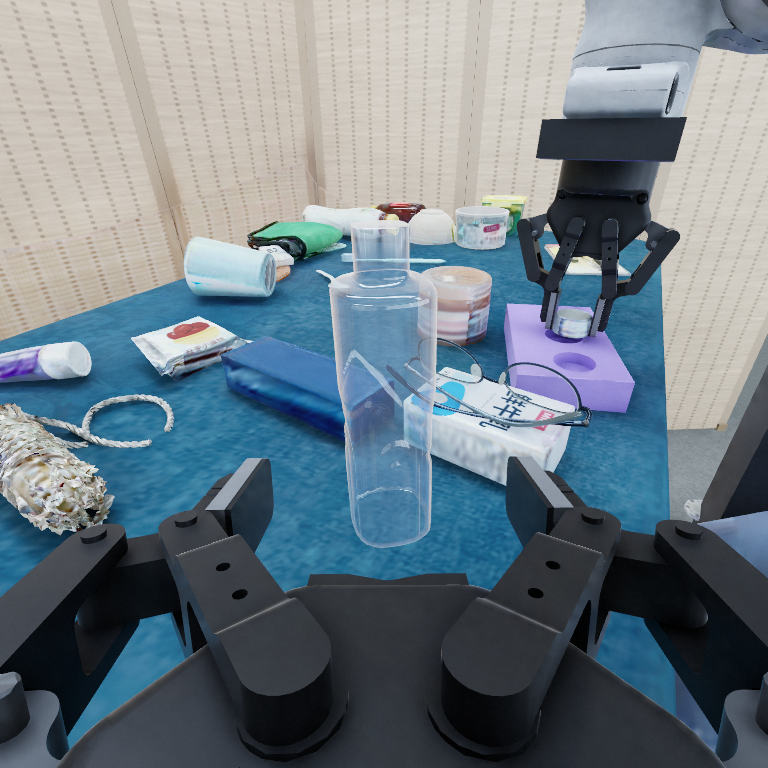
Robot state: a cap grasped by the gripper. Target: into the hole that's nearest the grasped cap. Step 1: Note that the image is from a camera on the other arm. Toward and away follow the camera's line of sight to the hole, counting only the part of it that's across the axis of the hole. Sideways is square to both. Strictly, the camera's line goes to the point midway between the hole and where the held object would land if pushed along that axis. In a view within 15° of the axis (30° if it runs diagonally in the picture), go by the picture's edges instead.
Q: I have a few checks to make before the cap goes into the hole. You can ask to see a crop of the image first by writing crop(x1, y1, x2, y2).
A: crop(510, 290, 610, 390)
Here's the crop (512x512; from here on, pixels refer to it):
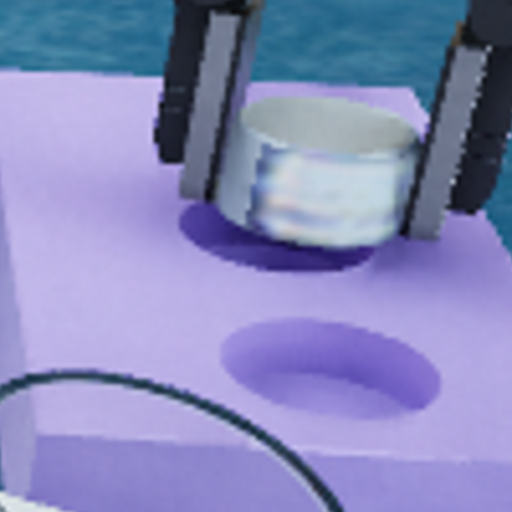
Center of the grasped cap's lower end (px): (308, 212)
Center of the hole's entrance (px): (276, 232)
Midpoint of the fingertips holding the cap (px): (317, 177)
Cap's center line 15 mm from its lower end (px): (324, 139)
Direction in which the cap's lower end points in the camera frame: [0.00, 0.88, 0.48]
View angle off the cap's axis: 70 degrees
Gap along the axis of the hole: 3.6 mm
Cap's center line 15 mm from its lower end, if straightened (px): (324, 140)
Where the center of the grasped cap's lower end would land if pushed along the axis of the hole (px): (305, 229)
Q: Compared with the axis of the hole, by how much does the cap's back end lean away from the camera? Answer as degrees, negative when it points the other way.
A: 2
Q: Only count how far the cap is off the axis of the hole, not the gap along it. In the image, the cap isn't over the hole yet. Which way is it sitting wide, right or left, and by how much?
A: Right, 5.1 mm
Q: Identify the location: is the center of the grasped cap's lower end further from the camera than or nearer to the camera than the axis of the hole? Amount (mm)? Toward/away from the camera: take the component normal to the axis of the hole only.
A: Can't tell exactly from this view: probably between 6.0 mm nearer and 5.0 mm further. I'd look again from closer, or from another side.
